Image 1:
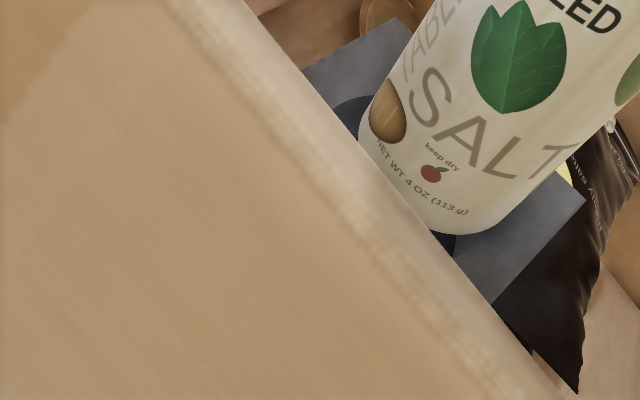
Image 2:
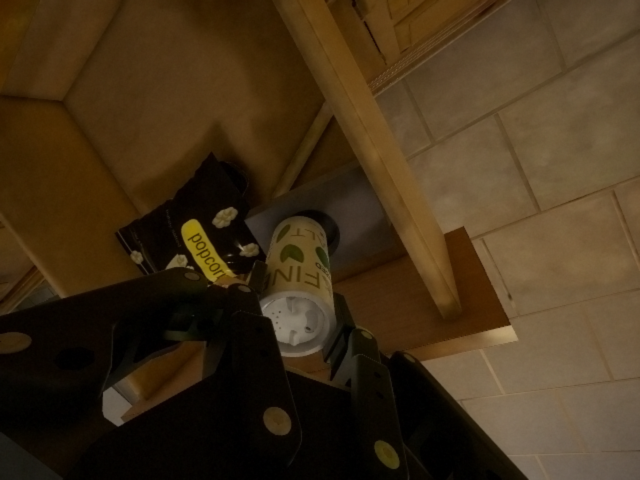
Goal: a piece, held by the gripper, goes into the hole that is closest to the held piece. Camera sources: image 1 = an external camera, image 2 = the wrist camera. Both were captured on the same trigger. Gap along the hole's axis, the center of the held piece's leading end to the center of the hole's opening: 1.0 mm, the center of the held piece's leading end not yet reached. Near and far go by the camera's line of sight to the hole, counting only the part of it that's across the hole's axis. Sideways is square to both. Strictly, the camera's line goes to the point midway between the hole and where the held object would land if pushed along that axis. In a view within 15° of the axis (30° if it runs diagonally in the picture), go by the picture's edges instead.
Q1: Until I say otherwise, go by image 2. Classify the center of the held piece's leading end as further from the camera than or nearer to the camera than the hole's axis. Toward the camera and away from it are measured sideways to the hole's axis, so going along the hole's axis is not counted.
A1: further
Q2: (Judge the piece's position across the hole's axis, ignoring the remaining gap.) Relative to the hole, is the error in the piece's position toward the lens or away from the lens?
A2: Away from the lens
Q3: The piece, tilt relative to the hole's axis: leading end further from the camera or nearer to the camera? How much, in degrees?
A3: nearer, 1°
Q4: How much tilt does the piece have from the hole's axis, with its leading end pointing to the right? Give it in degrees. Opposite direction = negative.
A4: +1
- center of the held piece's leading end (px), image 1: (434, 163)
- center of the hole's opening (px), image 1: (405, 173)
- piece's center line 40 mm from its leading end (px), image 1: (530, 46)
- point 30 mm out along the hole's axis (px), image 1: (468, 92)
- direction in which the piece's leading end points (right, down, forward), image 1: [-0.33, 0.52, 0.79]
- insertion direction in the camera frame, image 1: [-0.32, 0.50, 0.80]
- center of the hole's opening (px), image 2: (310, 237)
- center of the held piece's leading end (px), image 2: (299, 239)
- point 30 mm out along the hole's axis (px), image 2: (311, 256)
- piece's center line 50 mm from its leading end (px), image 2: (296, 276)
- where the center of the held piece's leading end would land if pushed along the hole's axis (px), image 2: (299, 239)
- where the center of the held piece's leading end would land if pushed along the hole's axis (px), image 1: (432, 165)
